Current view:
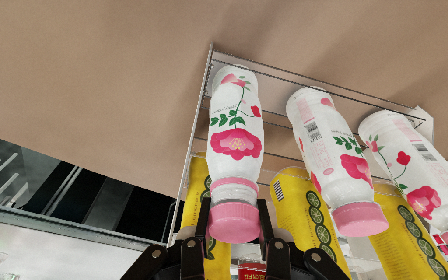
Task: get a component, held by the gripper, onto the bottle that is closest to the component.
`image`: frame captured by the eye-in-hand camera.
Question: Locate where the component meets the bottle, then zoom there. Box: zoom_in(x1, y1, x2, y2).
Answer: zoom_in(170, 160, 270, 260)
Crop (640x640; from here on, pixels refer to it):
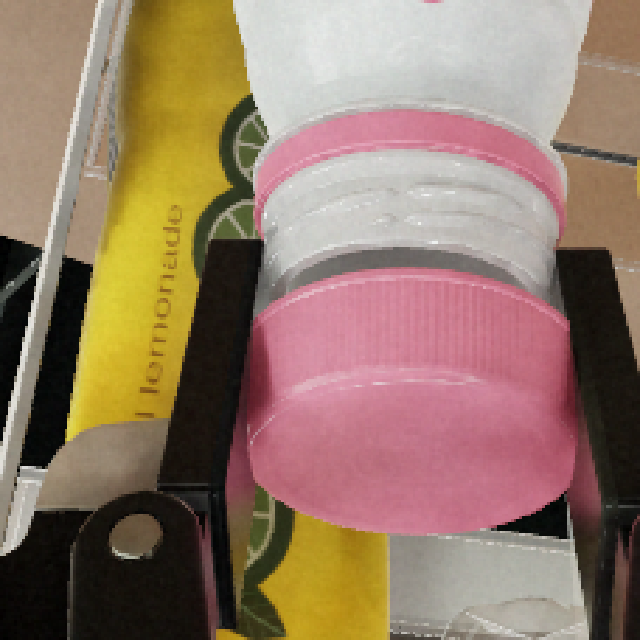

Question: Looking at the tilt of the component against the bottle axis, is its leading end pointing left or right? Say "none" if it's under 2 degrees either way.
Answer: none

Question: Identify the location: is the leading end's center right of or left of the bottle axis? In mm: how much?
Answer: 0 mm

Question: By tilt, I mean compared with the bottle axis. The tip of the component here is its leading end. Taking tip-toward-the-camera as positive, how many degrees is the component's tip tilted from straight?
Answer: -6 degrees

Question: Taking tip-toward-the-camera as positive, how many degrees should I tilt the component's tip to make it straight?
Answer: 6 degrees
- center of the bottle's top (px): (408,307)
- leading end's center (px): (411,364)
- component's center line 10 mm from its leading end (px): (412,447)
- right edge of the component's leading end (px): (584,366)
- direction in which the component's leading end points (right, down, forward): [0.03, -0.63, 0.77]
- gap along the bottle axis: 7 mm
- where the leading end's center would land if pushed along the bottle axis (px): (411,307)
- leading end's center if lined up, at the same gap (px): (407,364)
